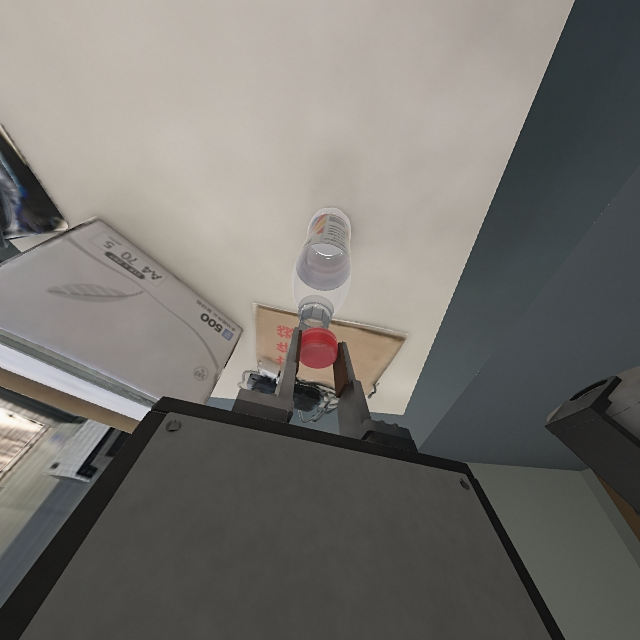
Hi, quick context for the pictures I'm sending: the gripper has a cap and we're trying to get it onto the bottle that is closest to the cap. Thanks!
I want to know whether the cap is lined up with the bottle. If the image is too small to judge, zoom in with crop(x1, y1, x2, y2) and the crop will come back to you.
crop(270, 300, 370, 400)
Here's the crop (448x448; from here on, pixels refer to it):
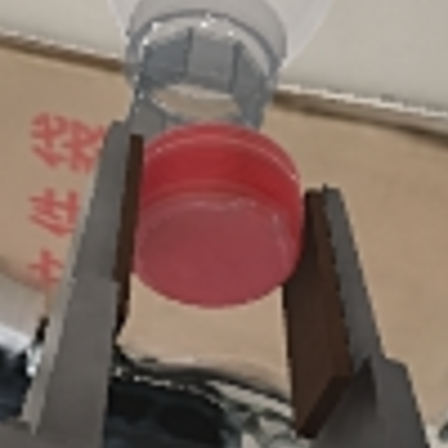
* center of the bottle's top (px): (192, 127)
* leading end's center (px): (215, 184)
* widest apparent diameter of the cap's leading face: 170 px
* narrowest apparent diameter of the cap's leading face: 121 px
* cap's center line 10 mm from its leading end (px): (212, 223)
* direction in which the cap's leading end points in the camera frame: [0.05, -0.63, 0.77]
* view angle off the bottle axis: 47°
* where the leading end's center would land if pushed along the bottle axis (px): (221, 140)
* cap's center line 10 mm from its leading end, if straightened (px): (209, 226)
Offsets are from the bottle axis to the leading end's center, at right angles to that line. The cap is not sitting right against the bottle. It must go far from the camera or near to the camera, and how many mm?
Near to the camera, by 2 mm.
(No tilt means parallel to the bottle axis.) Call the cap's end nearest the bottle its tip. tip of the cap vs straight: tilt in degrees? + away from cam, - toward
+5°
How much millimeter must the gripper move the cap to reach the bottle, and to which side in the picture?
6 mm to the left
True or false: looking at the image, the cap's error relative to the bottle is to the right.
True
